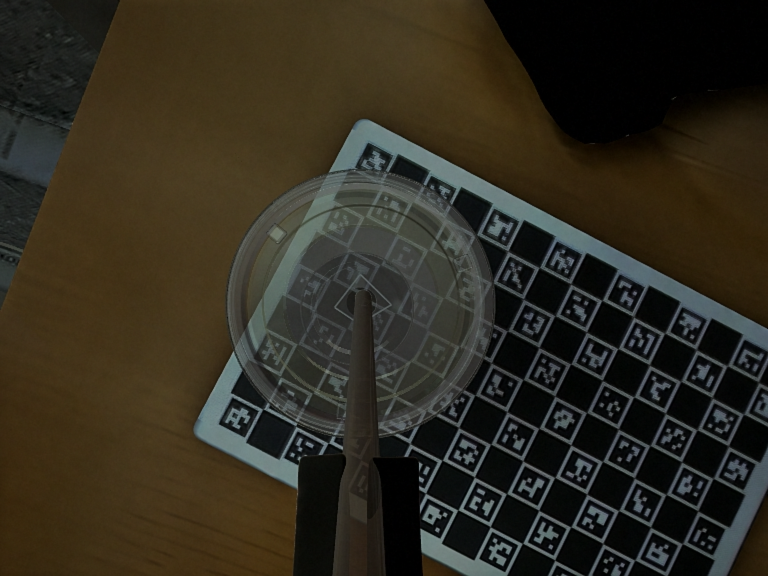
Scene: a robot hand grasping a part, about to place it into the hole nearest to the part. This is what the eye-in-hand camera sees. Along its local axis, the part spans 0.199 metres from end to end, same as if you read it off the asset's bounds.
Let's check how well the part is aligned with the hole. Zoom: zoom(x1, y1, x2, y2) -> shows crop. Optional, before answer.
zoom(310, 250, 410, 350)
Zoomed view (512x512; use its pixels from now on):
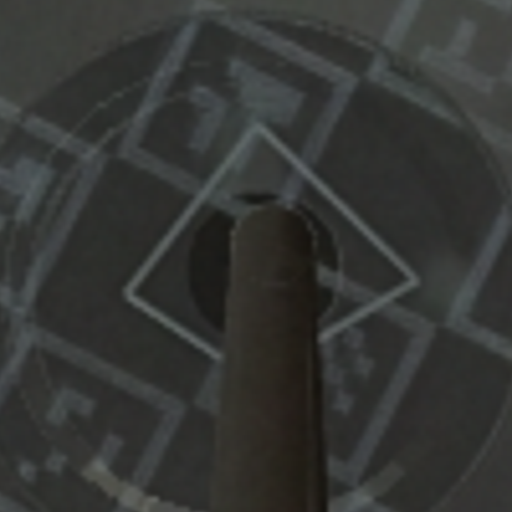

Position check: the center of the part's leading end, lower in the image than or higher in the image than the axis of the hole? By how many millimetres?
0.4 mm higher

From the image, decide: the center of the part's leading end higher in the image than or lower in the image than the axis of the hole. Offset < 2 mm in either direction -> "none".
none

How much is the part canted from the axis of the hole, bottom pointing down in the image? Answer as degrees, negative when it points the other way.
-12

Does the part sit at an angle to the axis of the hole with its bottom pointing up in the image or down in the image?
up

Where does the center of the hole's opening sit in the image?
(277, 253)

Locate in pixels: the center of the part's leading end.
(273, 244)

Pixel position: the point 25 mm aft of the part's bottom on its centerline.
(272, 316)

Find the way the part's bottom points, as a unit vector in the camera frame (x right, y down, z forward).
[-0.03, -0.17, 0.99]

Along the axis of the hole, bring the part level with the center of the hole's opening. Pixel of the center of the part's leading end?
(273, 247)

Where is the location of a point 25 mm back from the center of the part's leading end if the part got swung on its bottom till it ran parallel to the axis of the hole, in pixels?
(271, 234)
